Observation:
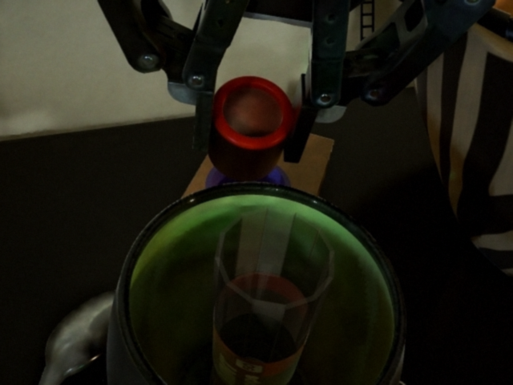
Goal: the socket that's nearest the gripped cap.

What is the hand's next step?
Tilt the gripped cap's top 5.1° left and 20.2° farther from the camera, pivoting on its lower end. Shift the gripped cap 4.6 mm right and 5.8 mm farther from the camera. Then slide it straight in.
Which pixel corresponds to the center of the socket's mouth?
(248, 185)
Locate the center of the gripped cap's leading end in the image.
(244, 147)
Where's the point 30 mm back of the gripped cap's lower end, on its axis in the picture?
(252, 117)
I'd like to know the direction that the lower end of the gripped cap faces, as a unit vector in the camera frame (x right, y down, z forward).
[-0.15, 0.38, 0.91]
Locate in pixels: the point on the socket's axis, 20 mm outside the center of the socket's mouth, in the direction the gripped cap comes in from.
(251, 159)
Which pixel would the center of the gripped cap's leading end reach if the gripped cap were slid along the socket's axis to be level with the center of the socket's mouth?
(239, 191)
